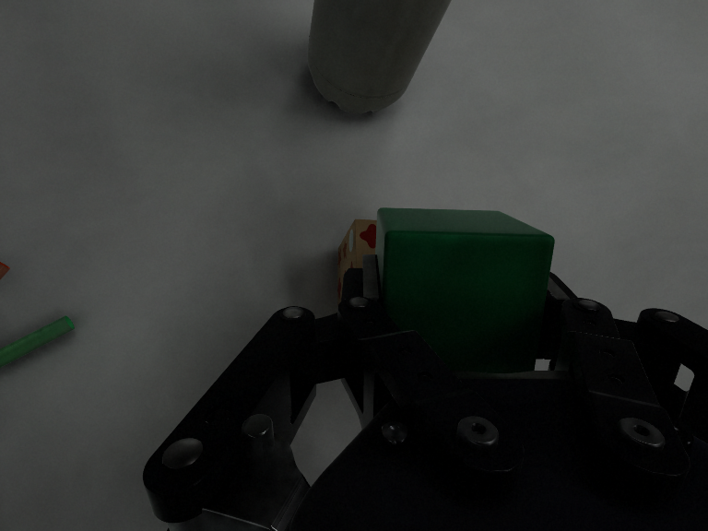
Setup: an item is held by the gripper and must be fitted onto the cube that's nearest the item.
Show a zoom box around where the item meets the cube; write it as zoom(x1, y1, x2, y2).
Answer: zoom(240, 160, 570, 490)
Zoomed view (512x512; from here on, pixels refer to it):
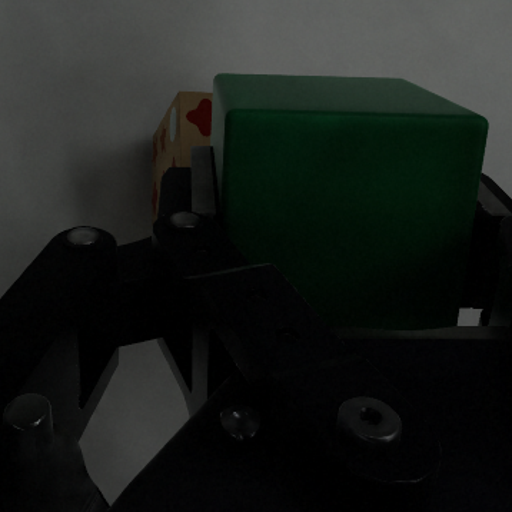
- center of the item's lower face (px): (302, 167)
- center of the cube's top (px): (263, 173)
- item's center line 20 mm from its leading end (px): (316, 190)
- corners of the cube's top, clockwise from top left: (179, 89), (336, 98), (347, 259), (181, 257)
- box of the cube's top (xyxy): [179, 89, 347, 259]
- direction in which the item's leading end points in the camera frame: [0.00, -0.28, 0.96]
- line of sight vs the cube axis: 23 degrees
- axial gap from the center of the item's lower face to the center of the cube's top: 33 mm
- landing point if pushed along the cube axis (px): (262, 190)
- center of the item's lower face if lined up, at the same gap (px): (302, 147)
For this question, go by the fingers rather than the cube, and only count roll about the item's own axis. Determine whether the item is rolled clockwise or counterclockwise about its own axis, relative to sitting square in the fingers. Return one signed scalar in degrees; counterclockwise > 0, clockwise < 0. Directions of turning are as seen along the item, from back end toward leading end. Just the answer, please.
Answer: -1
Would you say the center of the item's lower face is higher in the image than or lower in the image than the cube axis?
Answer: lower
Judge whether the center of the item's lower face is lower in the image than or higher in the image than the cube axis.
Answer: lower
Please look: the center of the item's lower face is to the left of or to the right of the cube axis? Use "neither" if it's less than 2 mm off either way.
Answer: neither
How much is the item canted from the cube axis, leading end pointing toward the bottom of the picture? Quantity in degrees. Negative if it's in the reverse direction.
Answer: -30
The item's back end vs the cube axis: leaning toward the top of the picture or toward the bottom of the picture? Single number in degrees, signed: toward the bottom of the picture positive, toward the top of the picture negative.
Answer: 30
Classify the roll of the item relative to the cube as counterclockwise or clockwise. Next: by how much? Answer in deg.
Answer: counterclockwise, 1 degree
